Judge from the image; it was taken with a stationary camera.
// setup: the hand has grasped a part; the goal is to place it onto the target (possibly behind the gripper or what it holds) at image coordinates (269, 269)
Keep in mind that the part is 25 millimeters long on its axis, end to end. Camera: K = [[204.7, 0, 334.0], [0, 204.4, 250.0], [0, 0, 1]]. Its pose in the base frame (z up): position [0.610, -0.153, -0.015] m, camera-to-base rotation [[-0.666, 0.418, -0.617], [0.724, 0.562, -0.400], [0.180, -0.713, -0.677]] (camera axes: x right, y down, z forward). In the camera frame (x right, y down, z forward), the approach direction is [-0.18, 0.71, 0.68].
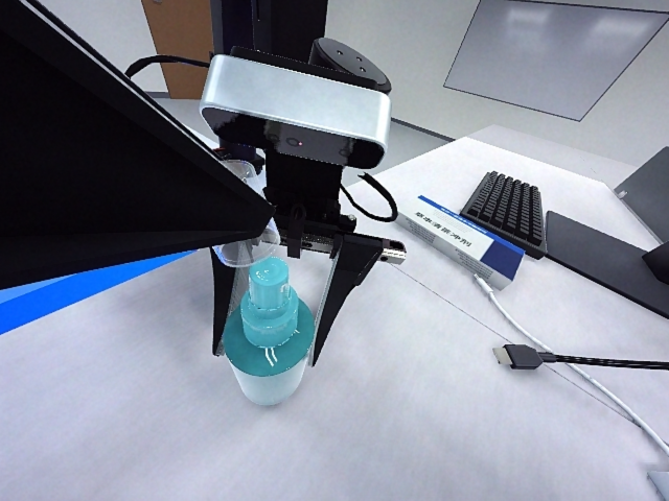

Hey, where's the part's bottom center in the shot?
(250, 245)

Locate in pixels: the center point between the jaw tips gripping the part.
(249, 209)

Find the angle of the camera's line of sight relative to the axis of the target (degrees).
41

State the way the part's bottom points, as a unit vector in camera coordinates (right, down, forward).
[0.08, 0.72, 0.69]

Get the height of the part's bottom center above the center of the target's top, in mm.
10.4

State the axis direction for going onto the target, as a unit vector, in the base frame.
[0.00, 0.00, -1.00]

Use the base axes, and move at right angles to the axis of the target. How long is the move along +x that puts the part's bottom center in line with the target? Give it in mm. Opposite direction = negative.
-3.4

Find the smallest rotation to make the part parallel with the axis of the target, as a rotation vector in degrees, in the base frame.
[-11, -10, 0]

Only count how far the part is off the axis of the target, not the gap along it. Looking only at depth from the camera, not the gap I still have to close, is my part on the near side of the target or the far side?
It's on the far side.

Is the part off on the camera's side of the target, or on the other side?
the other side

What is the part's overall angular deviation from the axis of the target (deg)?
15
